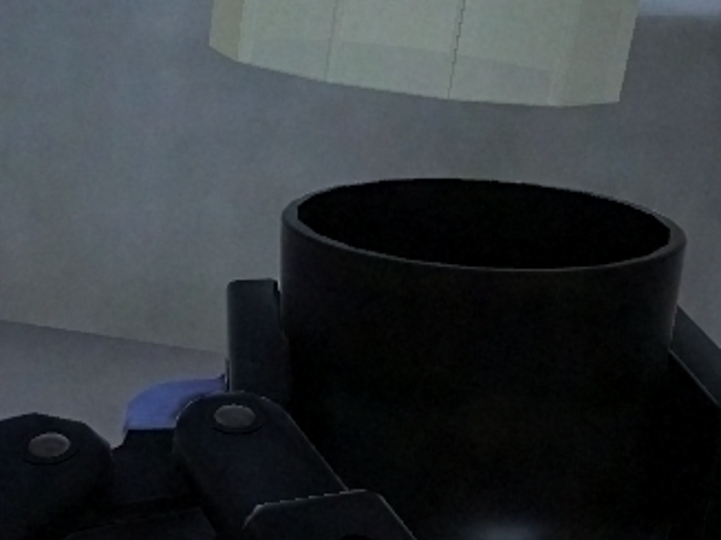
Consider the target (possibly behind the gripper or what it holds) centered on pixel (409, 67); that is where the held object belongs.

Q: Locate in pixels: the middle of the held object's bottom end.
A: [476, 216]
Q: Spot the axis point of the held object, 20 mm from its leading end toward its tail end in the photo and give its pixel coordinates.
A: [466, 371]
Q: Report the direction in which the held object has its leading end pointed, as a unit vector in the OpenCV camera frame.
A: [-0.01, -0.96, -0.27]
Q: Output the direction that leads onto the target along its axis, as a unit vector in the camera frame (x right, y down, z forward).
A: [0.10, -0.95, -0.28]
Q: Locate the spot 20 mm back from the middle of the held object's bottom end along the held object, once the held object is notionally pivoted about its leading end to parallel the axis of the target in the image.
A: [449, 370]
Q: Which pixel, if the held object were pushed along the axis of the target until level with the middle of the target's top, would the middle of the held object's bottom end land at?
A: [504, 61]
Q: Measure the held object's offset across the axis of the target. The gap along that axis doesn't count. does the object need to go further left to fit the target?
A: yes
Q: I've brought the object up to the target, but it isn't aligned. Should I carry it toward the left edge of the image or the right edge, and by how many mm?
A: The left edge, 9.9 mm
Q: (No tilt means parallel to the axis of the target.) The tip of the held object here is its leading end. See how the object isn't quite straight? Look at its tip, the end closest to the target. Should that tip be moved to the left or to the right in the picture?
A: Right
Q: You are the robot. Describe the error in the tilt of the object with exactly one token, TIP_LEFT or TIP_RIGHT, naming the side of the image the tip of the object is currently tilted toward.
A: TIP_LEFT
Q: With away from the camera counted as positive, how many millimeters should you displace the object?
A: -17.6 mm
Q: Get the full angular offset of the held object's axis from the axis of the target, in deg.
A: 6 deg
